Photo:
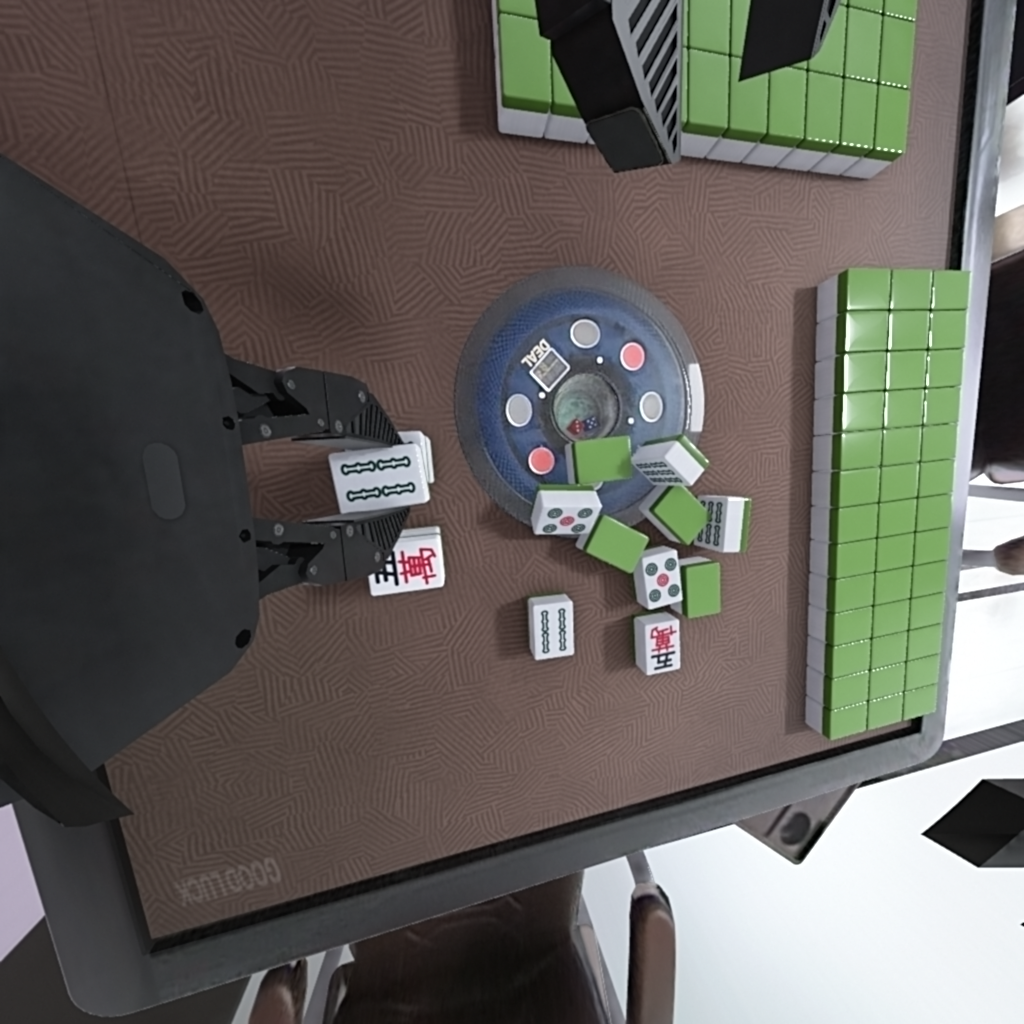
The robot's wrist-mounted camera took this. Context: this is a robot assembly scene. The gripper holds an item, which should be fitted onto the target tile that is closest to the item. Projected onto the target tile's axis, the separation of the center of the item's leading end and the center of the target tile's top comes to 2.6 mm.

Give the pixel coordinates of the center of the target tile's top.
(385, 459)
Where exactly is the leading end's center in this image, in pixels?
(388, 478)
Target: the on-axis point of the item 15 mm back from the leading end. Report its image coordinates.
(382, 478)
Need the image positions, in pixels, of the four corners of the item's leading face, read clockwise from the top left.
(342, 456), (421, 446), (431, 499), (354, 511)
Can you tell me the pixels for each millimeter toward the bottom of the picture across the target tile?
1.5
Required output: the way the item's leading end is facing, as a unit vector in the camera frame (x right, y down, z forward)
[-0.17, -0.10, 0.98]
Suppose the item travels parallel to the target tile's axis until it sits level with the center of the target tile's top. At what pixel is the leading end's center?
(389, 478)
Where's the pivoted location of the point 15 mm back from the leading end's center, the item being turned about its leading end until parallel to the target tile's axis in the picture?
(382, 478)
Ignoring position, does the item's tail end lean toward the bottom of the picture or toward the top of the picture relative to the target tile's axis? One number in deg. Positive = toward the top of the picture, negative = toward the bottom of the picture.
0
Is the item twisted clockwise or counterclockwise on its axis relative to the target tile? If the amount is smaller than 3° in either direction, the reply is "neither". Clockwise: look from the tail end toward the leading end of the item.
Counterclockwise
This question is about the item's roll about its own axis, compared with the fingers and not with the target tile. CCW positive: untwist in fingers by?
-6°
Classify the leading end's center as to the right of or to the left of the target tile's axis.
Right
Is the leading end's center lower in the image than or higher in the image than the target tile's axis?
Lower
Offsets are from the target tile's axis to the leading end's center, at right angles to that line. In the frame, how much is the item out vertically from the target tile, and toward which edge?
13.0 mm, toward the bottom edge
